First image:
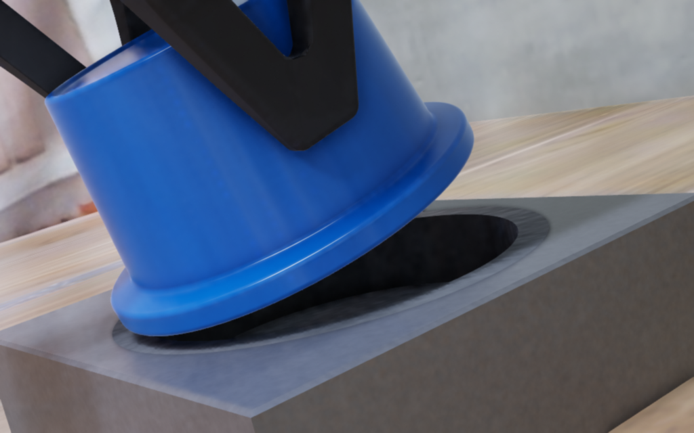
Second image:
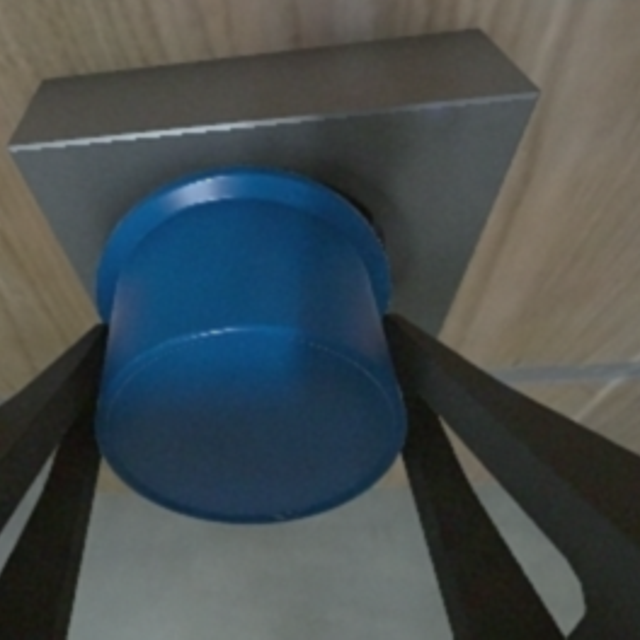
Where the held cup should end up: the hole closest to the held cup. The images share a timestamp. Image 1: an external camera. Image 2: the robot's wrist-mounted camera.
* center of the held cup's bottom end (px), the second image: [240, 294]
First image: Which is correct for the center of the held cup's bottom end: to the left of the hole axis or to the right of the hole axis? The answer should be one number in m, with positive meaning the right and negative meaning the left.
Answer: -0.004
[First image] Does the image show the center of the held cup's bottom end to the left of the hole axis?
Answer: yes
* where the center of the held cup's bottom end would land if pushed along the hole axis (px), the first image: [311, 282]
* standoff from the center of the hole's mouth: 0.014 m
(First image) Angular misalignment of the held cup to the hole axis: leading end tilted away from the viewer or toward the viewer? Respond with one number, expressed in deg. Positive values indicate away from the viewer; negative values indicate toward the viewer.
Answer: 7.6
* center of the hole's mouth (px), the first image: [329, 270]
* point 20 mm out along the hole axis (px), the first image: [306, 181]
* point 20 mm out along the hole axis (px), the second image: [256, 326]
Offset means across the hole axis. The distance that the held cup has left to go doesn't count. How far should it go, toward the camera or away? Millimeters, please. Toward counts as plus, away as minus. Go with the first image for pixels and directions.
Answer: -7 mm
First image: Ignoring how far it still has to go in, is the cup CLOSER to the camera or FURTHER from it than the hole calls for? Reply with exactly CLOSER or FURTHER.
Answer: CLOSER
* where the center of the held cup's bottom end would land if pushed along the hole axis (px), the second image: [239, 257]
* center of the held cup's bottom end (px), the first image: [295, 219]
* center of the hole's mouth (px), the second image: [252, 271]
